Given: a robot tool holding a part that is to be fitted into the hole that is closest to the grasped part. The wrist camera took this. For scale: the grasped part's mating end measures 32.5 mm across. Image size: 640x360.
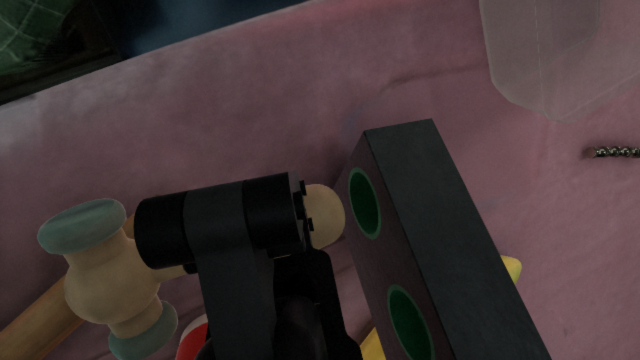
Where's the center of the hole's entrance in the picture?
[362, 203]
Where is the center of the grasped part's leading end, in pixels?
[341, 207]
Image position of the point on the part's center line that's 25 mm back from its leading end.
[295, 222]
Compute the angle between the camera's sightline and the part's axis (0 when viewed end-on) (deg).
76°
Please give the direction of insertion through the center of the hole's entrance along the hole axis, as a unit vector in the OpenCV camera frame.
[0.94, -0.20, 0.27]
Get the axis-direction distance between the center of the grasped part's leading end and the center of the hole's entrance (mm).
12.5 mm
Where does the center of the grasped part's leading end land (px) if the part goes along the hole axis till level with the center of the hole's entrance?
[362, 202]
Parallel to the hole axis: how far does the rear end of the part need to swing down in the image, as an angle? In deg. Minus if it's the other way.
-4
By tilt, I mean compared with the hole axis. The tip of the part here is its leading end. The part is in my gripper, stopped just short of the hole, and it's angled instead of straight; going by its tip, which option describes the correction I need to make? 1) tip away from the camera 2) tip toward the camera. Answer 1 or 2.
1
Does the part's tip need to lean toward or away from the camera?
It needs to lean away from the camera.
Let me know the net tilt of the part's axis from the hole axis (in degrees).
5°
